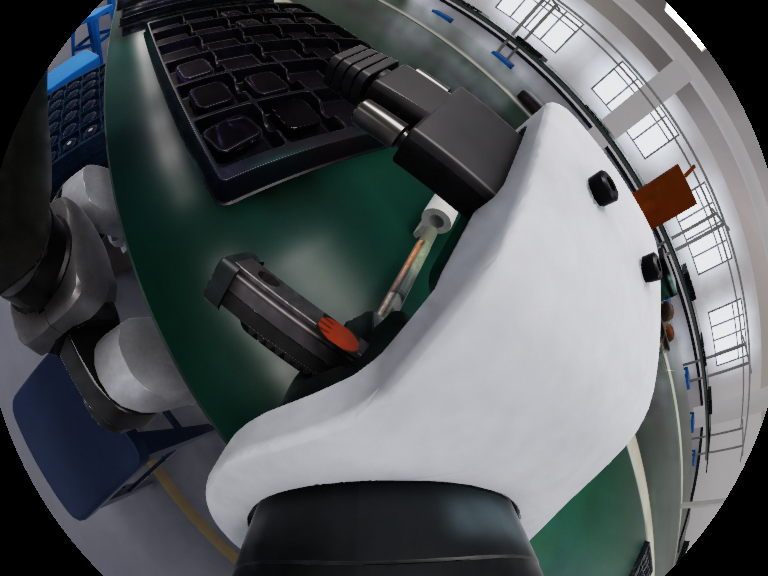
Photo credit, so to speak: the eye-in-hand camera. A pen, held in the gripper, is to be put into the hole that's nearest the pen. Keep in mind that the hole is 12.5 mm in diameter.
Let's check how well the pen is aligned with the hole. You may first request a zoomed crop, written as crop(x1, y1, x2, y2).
crop(370, 160, 480, 270)
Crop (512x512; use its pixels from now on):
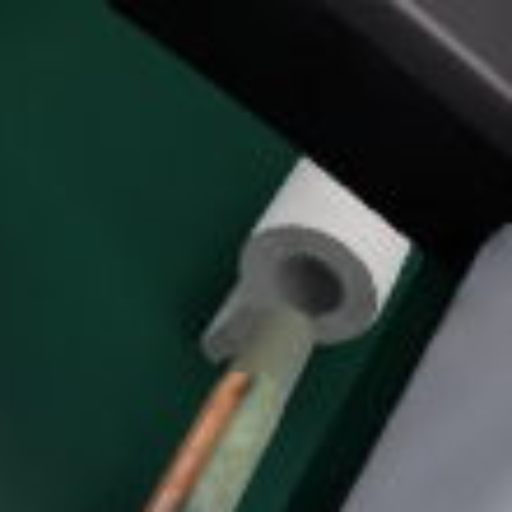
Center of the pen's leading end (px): (287, 327)
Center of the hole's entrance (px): (307, 285)
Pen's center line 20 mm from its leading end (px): (243, 409)
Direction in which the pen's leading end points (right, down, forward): [0.43, -0.72, 0.54]
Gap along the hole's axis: 18 mm
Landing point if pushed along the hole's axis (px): (325, 259)
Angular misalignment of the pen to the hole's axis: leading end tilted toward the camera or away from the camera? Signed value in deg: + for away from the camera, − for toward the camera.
2.7
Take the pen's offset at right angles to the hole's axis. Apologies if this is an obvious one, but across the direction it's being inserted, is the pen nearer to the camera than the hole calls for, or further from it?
nearer
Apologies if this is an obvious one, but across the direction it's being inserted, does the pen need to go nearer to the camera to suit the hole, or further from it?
further
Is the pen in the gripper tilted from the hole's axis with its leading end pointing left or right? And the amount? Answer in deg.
1.1° left
